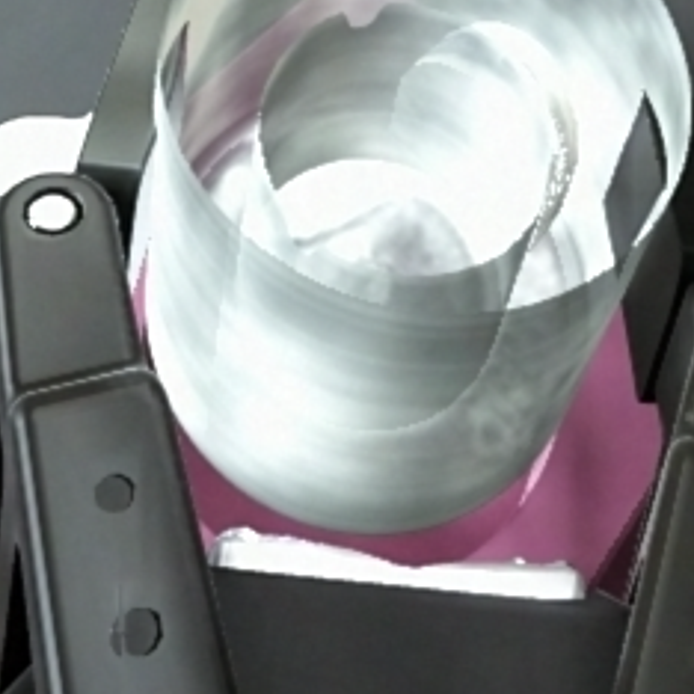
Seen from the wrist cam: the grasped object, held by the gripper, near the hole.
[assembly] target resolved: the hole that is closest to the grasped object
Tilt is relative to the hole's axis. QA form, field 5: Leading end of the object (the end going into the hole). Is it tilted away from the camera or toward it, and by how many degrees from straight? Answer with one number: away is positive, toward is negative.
-8°
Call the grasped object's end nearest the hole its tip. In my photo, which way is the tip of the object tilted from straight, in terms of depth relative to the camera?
Toward the camera
